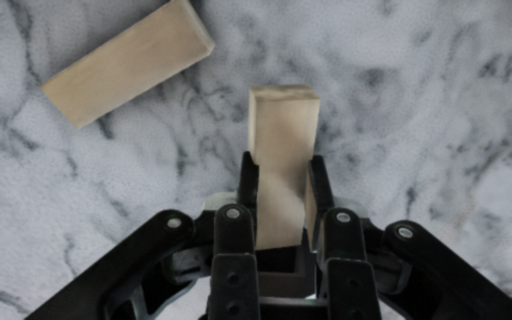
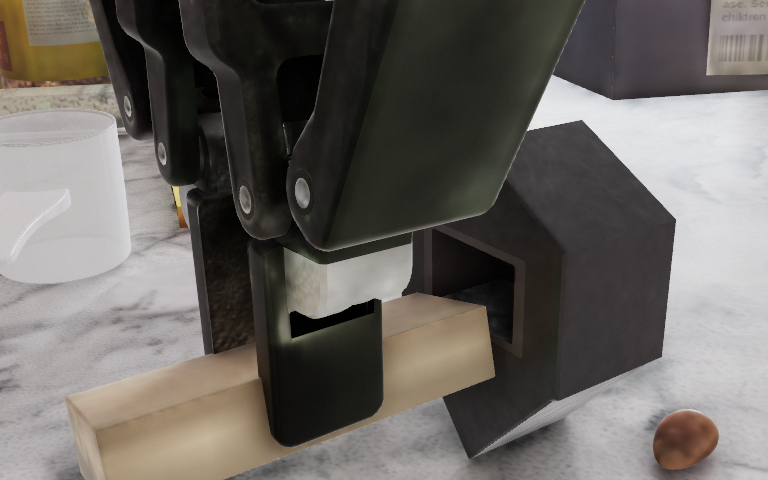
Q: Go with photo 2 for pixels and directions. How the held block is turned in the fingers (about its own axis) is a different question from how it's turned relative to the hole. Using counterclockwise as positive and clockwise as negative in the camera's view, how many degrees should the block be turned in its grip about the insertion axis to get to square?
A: -13°

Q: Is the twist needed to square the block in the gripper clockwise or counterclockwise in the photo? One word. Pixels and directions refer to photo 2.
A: clockwise

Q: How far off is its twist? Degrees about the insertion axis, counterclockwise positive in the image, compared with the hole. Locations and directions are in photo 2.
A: +14

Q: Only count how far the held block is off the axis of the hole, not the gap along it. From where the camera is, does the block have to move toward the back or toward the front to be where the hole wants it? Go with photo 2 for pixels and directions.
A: front

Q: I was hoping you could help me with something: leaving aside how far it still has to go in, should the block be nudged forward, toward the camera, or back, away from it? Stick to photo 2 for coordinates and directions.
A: forward

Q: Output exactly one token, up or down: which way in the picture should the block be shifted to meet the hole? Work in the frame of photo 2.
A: up
